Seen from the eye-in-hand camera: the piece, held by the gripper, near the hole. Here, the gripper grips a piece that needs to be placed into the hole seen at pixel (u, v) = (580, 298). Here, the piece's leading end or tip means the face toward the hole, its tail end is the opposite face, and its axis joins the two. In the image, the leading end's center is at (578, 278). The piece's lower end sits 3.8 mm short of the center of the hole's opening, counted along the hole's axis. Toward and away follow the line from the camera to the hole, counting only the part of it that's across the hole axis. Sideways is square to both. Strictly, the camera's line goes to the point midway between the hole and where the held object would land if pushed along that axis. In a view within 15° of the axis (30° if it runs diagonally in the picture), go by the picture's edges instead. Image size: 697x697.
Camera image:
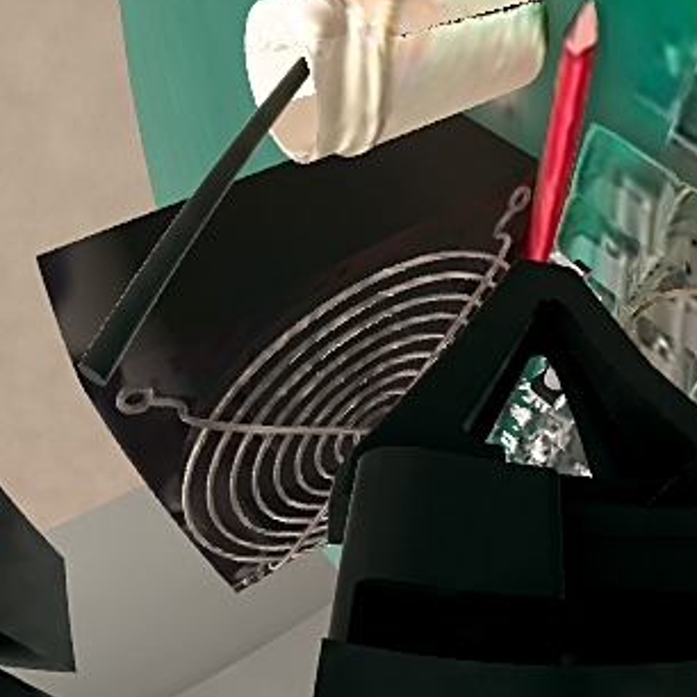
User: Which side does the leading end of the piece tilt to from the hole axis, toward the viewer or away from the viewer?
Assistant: Away
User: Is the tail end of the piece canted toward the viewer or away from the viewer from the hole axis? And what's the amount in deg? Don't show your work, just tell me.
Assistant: Toward, 7°
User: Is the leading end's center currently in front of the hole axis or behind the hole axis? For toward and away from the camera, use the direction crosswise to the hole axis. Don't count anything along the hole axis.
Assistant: In front
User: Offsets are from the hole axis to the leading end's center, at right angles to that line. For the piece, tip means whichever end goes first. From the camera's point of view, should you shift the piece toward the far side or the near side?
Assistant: The far side
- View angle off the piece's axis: 44°
